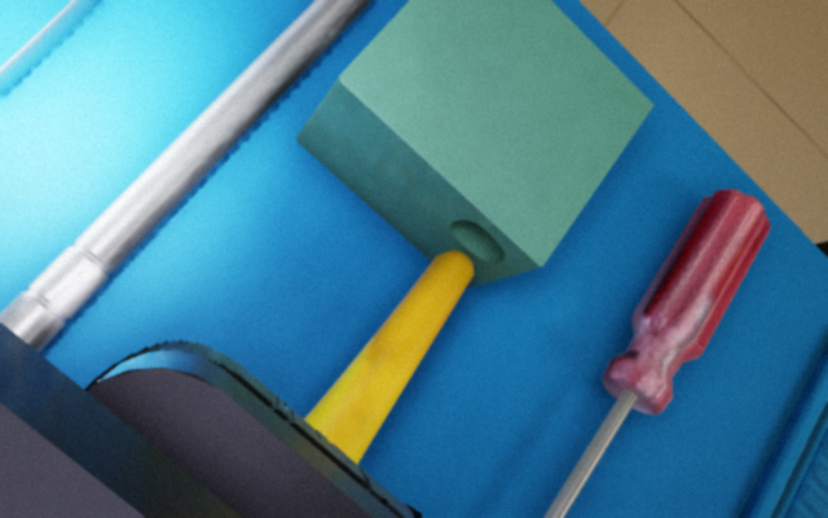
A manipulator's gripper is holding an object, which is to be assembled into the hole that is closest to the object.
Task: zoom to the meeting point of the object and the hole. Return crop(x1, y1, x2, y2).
crop(360, 190, 560, 390)
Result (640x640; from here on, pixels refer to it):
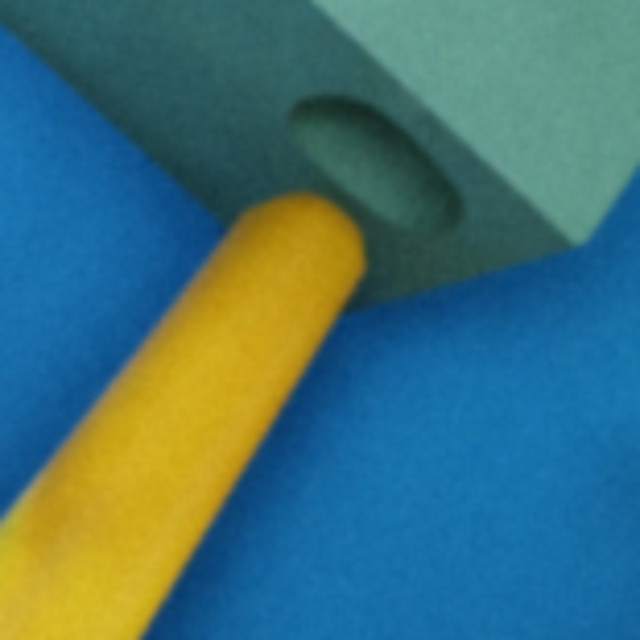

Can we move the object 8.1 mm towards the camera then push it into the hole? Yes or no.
Yes. It's already straight, so go ahead.
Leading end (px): [322, 220]
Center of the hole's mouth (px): [375, 163]
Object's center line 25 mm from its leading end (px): [62, 571]
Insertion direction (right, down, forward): [0.57, -0.74, 0.35]
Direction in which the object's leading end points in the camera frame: [0.57, -0.73, 0.37]
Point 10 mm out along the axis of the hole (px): [270, 305]
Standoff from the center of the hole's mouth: 1.1 mm
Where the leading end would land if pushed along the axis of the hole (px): [333, 206]
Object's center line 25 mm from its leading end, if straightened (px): [61, 573]
